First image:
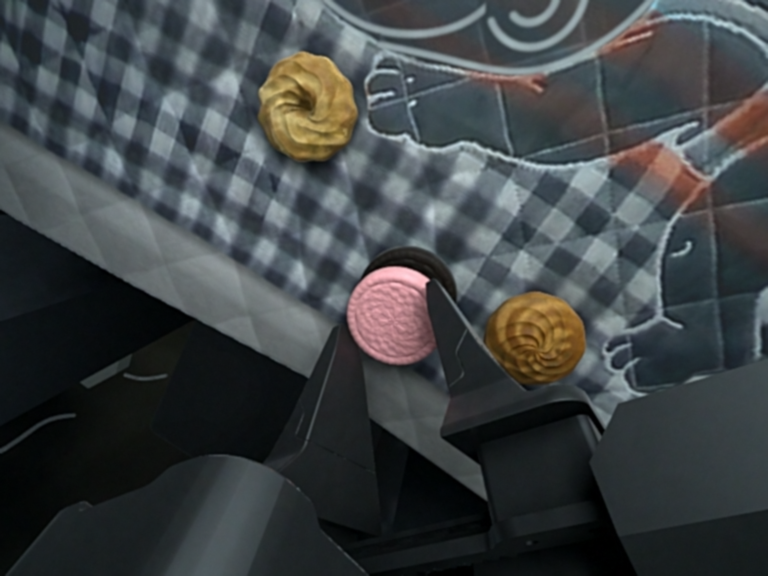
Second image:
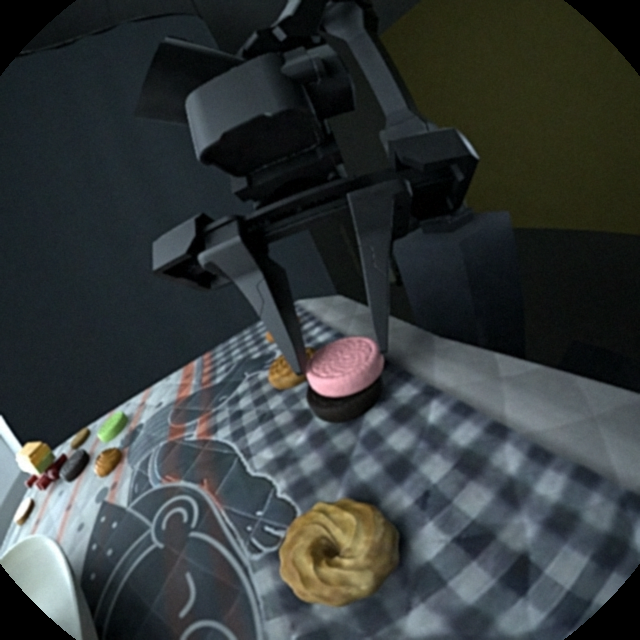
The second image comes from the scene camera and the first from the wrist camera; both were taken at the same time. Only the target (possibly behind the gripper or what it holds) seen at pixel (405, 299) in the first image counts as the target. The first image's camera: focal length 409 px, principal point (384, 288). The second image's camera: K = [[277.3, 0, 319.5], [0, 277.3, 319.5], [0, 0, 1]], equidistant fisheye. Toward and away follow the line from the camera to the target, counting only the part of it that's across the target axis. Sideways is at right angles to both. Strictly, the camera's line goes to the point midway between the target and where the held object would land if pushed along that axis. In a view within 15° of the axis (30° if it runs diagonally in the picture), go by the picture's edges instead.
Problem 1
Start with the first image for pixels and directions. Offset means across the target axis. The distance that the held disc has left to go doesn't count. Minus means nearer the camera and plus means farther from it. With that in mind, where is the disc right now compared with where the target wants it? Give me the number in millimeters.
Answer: +5.4 mm

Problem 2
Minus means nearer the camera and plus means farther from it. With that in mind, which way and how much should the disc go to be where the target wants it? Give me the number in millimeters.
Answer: -5.4 mm

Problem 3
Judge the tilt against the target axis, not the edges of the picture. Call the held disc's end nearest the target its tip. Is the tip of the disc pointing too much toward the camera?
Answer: Yes

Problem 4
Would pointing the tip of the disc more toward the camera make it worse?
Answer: Yes
